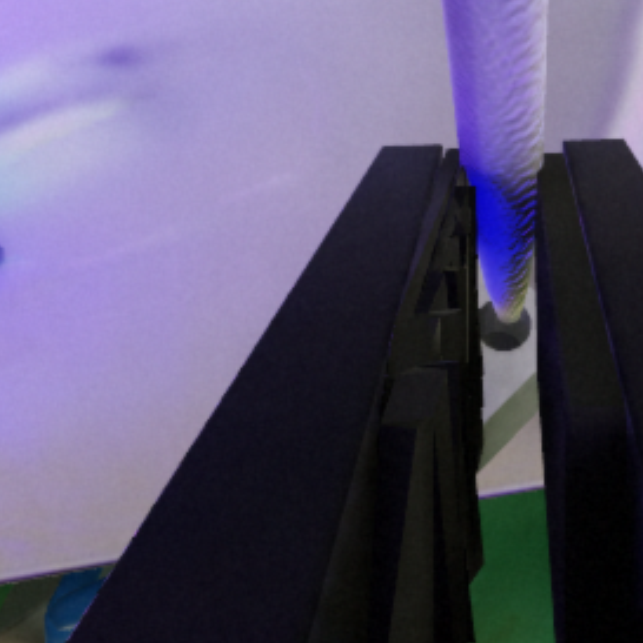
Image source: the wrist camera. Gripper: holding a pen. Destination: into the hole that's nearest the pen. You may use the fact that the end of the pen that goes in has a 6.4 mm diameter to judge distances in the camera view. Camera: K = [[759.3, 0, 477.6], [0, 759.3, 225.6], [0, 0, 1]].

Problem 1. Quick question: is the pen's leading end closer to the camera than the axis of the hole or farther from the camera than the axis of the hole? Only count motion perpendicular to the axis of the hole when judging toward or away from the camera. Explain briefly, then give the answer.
Leading end at [508, 314], hole at [503, 324]
Gap along the axis ≈ 16.6 mm
Pushed straight in, it lands at [502, 353]
Its miss has a component of 29.0 px closer to the camera
Scale that way ≈ 6.02 px/mm
Offset = 29.0 / 6.02 = 4.8 mm
=> Closer
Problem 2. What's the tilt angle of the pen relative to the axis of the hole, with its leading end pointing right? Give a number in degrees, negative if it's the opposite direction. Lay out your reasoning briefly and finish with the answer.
Leading end at [508, 314]
50 mm back along its center line: [498, 44]
If it were straight, that would be at [545, 82]
The difference has a component of 53.1 px left
At about 12.46 px/mm, that's 53.1 / 12.46 = 4.3 mm
Its back end leans asin(4.3 / 50) = 5° that way, so its leading end points right
=> 5
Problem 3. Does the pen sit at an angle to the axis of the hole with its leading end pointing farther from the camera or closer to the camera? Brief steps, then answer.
Leading end at [508, 314]
50 mm back along its center line: [498, 44]
If it were straight, that would be at [545, 82]
The difference has a component of 34.2 px farther from the camera
At about 9.74 px/mm, that's 34.2 / 9.74 = 3.5 mm
Its back end leans asin(3.5 / 50) = 4° that way, so its leading end points closer to the camera
=> Closer
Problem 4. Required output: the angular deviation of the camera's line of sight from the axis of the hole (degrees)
21°
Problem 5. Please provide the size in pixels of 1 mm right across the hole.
6.3
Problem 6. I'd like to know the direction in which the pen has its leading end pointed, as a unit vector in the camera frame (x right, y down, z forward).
[0.05, 0.54, 0.84]
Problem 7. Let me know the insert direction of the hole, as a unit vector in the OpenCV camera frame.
[-0.02, 0.47, 0.88]
